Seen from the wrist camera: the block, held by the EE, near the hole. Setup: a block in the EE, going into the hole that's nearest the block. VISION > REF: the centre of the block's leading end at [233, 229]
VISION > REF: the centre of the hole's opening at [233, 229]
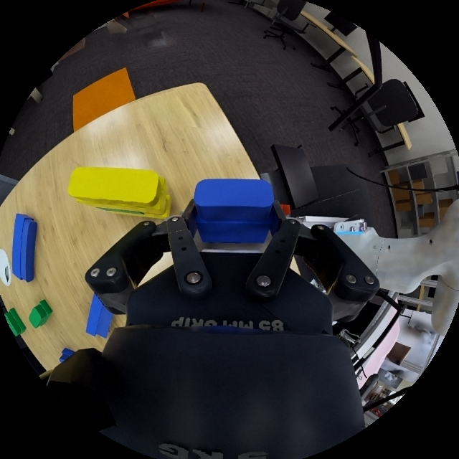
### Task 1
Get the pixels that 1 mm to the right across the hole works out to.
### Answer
0.9
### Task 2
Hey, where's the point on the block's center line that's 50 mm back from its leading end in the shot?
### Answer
[233, 198]
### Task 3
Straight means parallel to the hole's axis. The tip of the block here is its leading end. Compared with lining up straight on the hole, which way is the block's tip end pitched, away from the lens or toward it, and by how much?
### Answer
Away from the lens, 3°
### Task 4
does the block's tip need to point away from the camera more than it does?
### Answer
no
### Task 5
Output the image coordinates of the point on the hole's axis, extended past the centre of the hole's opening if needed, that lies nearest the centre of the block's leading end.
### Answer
[233, 226]
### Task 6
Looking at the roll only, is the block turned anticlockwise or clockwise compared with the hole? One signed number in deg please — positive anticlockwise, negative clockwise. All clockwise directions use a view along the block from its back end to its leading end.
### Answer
0
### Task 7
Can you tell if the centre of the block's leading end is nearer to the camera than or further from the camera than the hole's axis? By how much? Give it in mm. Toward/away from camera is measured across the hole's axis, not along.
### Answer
nearer, 4 mm
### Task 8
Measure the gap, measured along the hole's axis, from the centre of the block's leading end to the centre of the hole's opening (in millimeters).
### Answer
6 mm
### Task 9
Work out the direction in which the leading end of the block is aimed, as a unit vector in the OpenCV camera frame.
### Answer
[0.02, 0.48, 0.88]
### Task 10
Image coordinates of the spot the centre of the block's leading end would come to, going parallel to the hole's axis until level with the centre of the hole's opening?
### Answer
[233, 232]
